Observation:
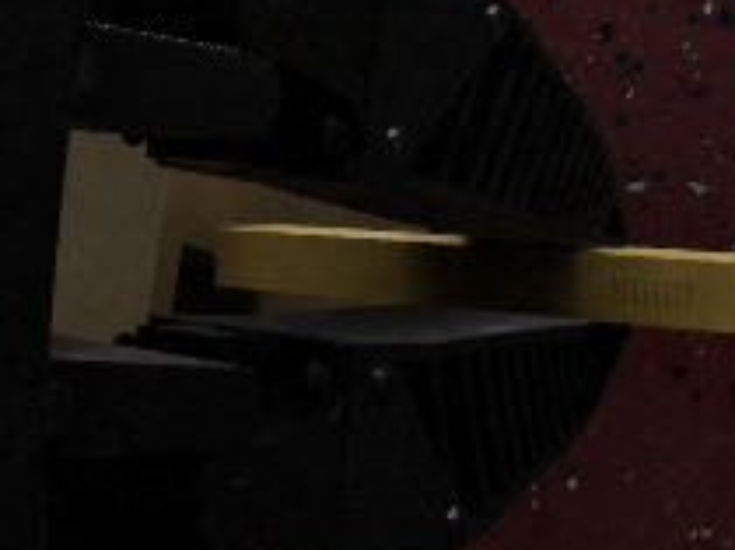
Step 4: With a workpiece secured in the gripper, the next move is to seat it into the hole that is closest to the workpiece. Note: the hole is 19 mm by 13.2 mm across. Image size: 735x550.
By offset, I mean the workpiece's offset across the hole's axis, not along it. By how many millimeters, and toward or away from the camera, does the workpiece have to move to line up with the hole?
2.9 mm toward the camera.

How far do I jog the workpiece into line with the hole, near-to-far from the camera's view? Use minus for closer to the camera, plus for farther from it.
-2.9 mm

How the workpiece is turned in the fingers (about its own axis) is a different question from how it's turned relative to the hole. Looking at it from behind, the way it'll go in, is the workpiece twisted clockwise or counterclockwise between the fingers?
counterclockwise

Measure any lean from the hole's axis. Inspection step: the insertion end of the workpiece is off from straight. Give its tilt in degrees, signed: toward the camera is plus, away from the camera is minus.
-2°

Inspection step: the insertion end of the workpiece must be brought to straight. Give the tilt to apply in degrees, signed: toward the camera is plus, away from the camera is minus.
2°

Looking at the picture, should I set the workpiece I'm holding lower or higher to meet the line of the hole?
lower

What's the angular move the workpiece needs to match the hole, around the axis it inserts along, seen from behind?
14 degrees clockwise
